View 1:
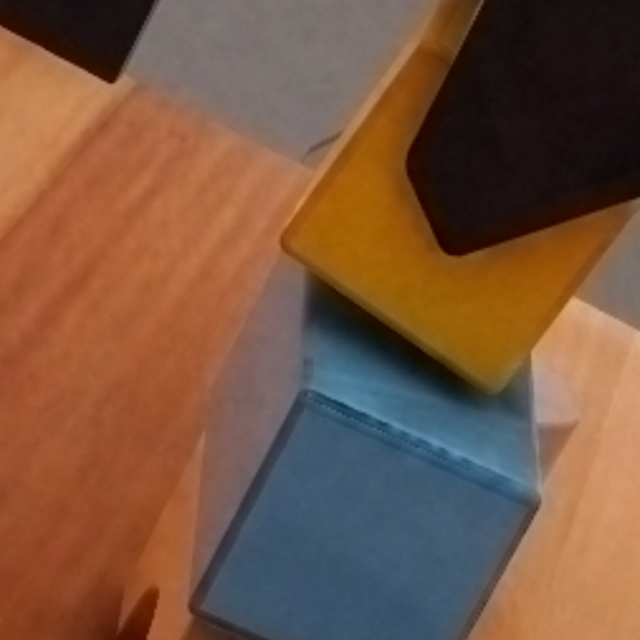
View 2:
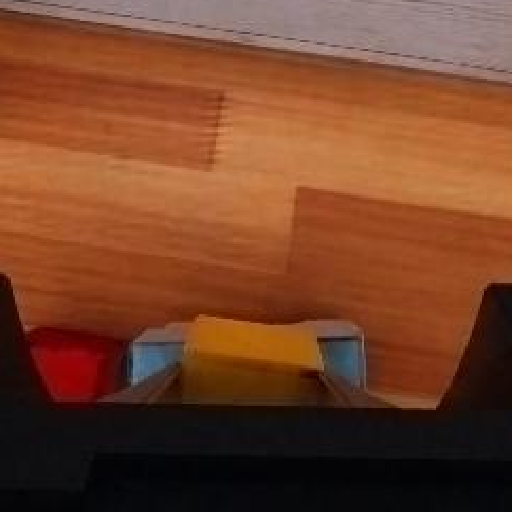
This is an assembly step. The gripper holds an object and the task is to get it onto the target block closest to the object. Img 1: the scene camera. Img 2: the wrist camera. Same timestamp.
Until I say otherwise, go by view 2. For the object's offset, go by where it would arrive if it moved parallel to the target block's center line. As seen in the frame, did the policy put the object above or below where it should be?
Above
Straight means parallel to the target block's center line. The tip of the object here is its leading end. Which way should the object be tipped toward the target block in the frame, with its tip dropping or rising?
dropping
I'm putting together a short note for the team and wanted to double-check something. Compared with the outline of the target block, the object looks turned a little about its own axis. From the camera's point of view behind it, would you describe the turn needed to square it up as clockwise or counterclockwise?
Counterclockwise
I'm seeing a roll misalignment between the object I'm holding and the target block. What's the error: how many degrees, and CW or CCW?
9° CW
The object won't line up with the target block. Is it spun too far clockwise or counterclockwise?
It's spun 9° too far clockwise.
